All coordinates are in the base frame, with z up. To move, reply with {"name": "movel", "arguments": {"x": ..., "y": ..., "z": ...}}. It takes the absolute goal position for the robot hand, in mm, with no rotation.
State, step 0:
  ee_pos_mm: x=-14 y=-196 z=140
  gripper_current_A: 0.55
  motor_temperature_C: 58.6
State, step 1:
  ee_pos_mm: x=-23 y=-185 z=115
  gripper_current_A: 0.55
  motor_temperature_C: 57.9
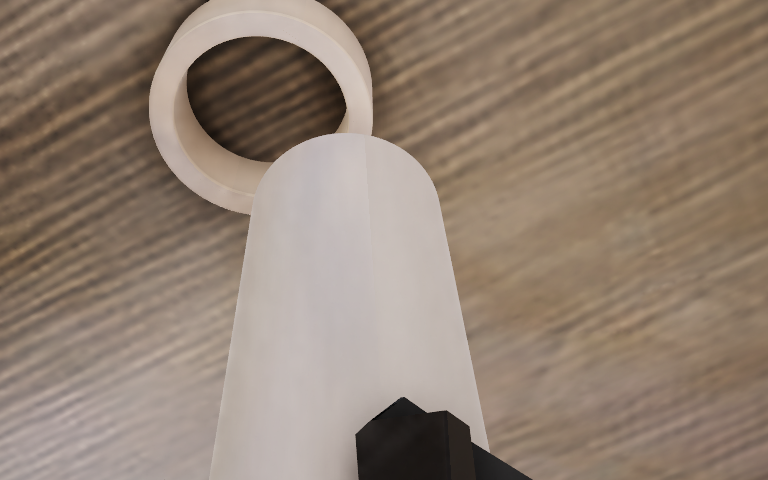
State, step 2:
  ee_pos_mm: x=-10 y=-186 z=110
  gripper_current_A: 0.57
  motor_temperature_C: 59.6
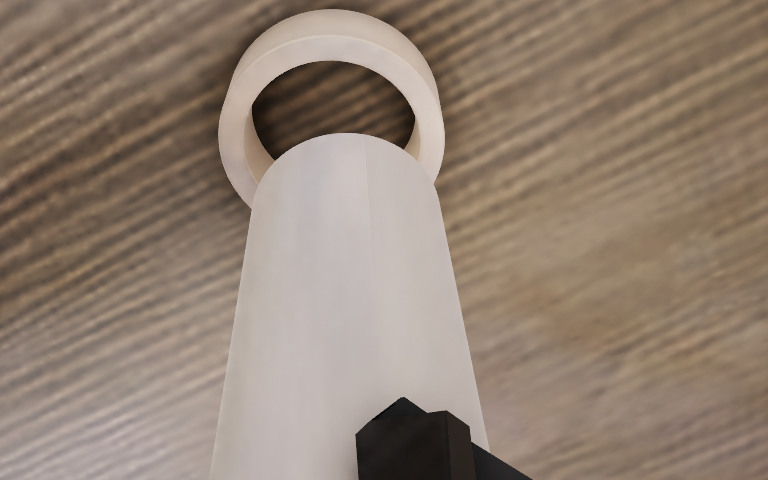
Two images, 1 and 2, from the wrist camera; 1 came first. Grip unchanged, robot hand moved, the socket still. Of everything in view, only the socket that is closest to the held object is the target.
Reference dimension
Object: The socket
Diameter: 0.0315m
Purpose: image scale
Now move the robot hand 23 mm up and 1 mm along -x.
{"name": "movel", "arguments": {"x": -11, "y": -186, "z": 133}}
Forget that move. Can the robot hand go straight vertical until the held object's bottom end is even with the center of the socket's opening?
{"name": "movel", "arguments": {"x": -10, "y": -186, "z": 84}}
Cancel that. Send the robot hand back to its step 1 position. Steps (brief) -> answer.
Now at x=-10 y=-186 z=110
Move by x=-13 y=1 z=5
x: -10 - 13 = -23
y: -186 + 1 = -185
z: 110 + 5 = 115
=> {"name": "movel", "arguments": {"x": -23, "y": -185, "z": 115}}
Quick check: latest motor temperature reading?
59.6 C
